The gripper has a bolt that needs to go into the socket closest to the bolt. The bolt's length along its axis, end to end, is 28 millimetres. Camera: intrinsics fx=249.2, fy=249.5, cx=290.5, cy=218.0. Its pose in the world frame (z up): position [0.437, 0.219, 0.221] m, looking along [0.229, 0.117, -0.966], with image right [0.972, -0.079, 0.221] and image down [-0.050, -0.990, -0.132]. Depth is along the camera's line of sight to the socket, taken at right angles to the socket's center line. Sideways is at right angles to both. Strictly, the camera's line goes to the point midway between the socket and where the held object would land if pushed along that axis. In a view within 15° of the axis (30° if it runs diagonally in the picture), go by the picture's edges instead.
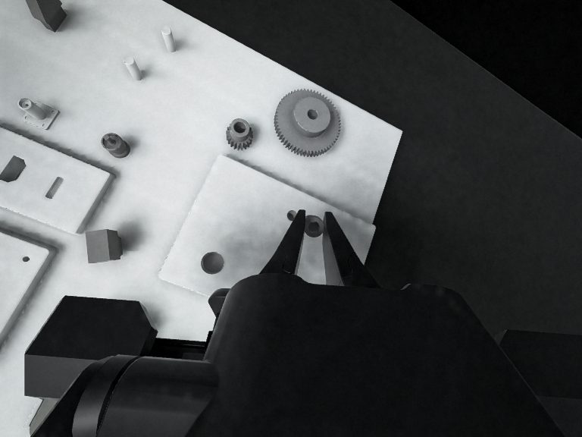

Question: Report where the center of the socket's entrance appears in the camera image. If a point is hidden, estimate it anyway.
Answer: (292, 215)

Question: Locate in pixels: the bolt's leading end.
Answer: (309, 220)

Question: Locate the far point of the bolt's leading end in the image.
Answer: (314, 217)

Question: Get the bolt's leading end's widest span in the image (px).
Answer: 11 px

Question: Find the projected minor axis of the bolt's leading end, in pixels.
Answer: 11 px

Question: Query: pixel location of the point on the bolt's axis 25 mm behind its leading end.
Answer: (313, 226)

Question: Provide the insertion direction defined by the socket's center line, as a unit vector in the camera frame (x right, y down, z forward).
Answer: [-0.22, 0.13, 0.97]

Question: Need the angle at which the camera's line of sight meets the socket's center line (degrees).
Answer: 16°

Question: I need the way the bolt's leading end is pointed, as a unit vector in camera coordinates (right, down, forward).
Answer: [-0.02, -0.15, 0.99]

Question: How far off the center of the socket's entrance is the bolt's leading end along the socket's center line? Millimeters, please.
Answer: Unclear from this far: probably 17 to 39 mm. A closer look would settle it.

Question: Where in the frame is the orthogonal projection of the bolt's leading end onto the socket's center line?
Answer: (301, 209)

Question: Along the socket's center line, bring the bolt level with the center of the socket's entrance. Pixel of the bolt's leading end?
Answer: (299, 224)

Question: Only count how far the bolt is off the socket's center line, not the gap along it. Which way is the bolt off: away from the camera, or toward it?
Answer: away

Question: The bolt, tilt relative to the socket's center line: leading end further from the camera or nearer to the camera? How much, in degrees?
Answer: further, 18°

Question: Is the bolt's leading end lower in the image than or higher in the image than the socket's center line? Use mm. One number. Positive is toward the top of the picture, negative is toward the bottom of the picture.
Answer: -9

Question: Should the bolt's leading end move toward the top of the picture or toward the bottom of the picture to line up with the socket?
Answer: up

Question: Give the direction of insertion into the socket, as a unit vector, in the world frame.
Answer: [0.00, 0.00, -1.00]

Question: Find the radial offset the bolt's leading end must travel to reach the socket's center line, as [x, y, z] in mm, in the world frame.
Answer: [-5.1, 8.0, 0.0]

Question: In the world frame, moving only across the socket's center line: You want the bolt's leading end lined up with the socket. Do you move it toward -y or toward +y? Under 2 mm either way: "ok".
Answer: +y

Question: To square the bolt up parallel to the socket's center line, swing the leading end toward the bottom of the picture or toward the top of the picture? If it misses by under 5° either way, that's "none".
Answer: down

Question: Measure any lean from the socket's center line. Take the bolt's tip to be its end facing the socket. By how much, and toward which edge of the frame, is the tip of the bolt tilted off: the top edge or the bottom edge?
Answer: 9° toward the top edge

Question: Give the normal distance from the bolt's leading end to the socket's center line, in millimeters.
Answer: 9 mm
